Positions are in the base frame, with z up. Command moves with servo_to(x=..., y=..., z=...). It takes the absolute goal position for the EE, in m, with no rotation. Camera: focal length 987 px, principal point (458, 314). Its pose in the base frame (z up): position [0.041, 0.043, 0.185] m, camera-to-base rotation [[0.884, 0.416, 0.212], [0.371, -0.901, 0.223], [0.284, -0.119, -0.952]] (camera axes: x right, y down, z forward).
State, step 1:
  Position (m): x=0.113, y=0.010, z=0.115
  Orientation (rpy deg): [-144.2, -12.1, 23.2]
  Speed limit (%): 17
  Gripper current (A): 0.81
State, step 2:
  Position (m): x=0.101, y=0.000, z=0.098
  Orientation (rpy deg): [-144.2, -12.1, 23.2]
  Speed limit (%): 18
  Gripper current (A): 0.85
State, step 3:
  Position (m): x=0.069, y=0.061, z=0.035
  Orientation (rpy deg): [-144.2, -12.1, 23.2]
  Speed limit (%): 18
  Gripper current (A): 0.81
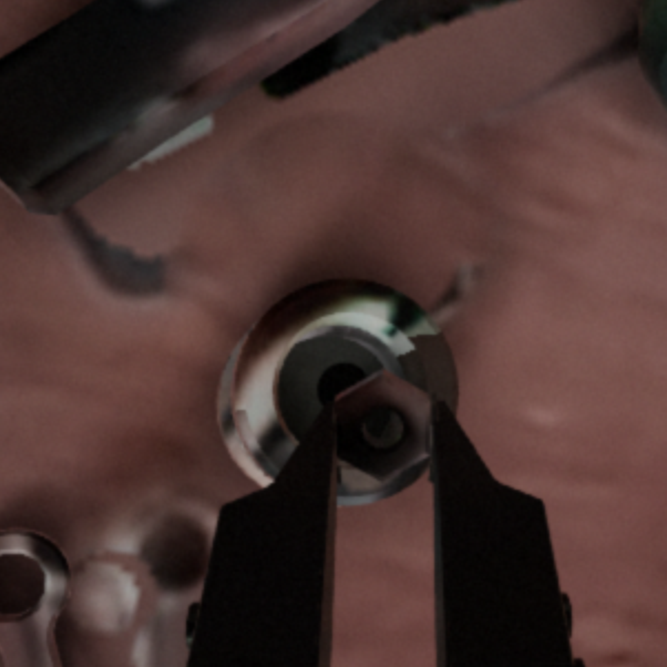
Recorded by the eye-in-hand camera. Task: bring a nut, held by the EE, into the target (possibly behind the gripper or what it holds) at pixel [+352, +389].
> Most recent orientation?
[-144.2, -12.1, 23.2]

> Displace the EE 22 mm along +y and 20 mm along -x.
servo_to(x=0.049, y=0.083, z=0.035)

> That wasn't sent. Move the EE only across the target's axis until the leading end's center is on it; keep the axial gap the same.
servo_to(x=0.064, y=0.065, z=0.035)

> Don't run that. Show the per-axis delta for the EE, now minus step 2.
x=-0.032, y=0.061, z=-0.063
